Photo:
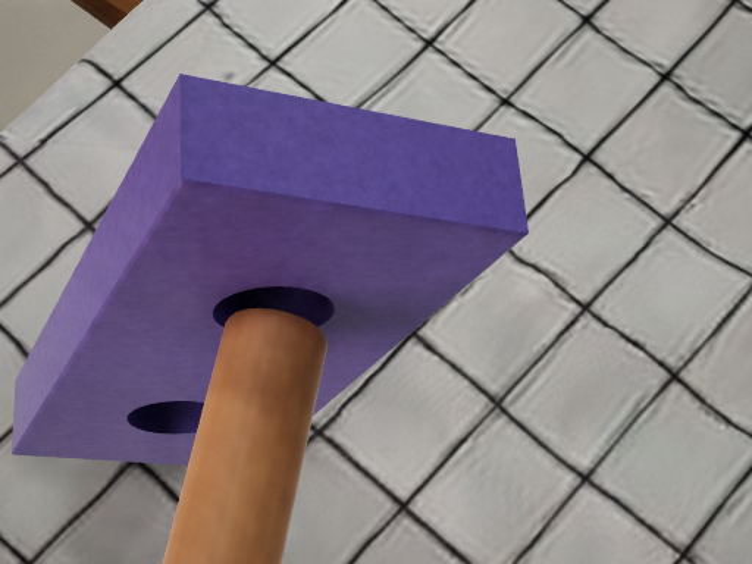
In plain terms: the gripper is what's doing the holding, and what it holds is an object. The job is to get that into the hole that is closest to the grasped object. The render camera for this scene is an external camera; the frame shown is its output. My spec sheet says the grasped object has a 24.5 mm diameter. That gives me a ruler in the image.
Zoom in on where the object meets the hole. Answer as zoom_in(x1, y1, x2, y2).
zoom_in(30, 144, 450, 564)
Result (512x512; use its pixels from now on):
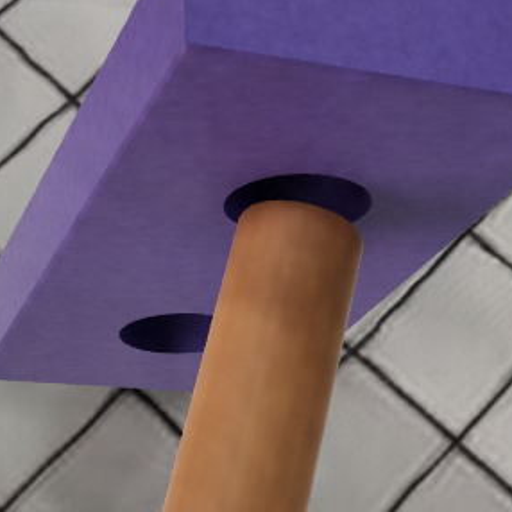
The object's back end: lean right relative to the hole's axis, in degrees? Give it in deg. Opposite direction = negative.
-14
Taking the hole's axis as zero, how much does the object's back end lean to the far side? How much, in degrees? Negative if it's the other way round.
-4
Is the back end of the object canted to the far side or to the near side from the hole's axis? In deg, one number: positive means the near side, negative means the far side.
4
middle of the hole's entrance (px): (298, 205)
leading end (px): (302, 229)
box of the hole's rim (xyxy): [223, 173, 371, 234]
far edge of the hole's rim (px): (299, 233)
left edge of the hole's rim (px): (223, 208)
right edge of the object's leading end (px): (364, 240)
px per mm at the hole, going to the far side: 2.1
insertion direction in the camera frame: [-0.07, -0.90, 0.42]
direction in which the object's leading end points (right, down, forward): [0.17, -0.85, 0.49]
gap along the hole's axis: 5.2 mm
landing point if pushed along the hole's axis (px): (301, 204)
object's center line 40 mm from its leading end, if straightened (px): (311, 432)
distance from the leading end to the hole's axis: 0.6 mm
